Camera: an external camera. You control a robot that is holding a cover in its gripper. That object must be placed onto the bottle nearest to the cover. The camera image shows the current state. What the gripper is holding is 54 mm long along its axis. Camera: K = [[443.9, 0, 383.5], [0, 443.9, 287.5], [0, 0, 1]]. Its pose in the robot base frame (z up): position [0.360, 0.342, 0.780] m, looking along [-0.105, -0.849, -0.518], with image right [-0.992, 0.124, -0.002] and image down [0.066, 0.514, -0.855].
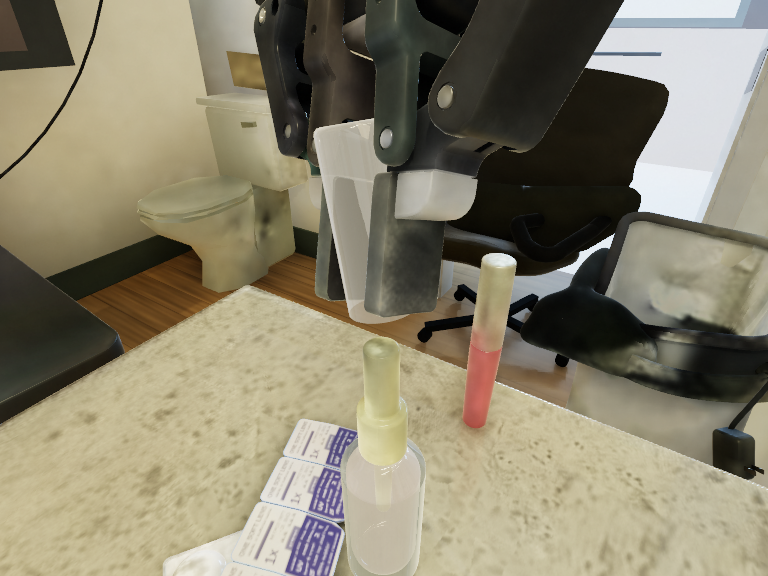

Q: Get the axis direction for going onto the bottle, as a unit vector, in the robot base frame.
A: [0.00, 0.00, -1.00]

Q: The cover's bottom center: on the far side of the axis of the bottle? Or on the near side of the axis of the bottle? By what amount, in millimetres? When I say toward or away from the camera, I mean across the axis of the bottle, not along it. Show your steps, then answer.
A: Bottom at (383, 308), bottle at (381, 346)
Gap along the axis ≈ 13.3 mm
Pushed straight on, it lands at (383, 342)
Its miss has a component of 4.0 px to the far side
Scale that way ≈ 1.96 px/mm
Offset = 4.0 / 1.96 = 2.0 mm
So: far side, 2.0 mm

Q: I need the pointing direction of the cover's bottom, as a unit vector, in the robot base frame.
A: [-0.13, 0.19, -0.97]

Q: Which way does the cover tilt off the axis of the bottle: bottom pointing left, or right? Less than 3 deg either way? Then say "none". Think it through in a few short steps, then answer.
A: Bottom at (383, 308)
50 mm back along its center line: (354, 138)
If it were straight, that would be at (382, 141)
The difference has a component of 28.9 px left
At about 3.87 px/mm, that's 28.9 / 3.87 = 7.5 mm
Its tail end leans asin(7.5 / 50) = 9° that way, so its bottom points right
So: right

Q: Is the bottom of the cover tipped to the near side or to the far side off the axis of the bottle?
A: near side

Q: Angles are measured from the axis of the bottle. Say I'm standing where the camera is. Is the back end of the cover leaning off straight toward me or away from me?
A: Away

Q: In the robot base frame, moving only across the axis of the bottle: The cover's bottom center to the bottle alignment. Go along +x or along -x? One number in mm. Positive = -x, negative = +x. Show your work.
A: Move right ≈ -0.6 mm, along [-0.99, 0.12, 0.00]
Move to the far side ≈ -2.0 mm, along [-0.12, -0.99, 0.00]
x: -0.6 × -0.99 + -2.0 × -0.12 = 0.8 mm
So: -0.8

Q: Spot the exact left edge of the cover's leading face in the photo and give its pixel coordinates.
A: (348, 313)

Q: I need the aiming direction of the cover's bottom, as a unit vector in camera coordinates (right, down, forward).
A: [0.15, 0.92, 0.35]
